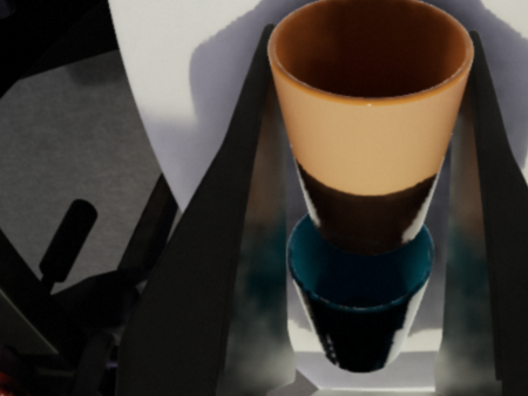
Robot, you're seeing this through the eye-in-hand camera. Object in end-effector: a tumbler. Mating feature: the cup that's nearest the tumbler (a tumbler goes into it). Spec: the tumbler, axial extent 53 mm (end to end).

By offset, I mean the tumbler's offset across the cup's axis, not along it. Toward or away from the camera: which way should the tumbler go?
Toward the camera
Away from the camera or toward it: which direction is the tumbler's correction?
Toward the camera.
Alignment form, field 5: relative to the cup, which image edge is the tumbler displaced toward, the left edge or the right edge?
Right edge
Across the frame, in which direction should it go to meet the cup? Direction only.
left
